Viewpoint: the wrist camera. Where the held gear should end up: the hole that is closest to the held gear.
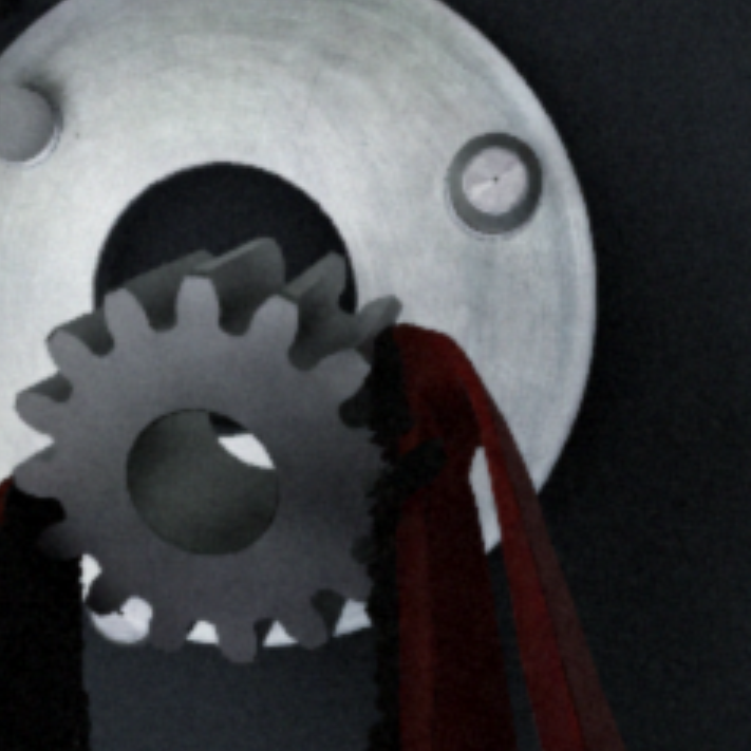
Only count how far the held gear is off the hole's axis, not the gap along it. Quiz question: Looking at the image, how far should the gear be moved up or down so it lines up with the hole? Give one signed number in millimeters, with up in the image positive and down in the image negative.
+11 mm
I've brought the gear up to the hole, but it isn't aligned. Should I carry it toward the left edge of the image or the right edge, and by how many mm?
The left edge, 22 mm
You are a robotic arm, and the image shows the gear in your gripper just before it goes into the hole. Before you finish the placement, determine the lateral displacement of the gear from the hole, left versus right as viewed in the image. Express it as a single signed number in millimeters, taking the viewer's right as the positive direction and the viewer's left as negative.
+22 mm
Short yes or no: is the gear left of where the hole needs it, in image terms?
No
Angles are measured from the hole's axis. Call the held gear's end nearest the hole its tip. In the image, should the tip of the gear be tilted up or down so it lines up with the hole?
down
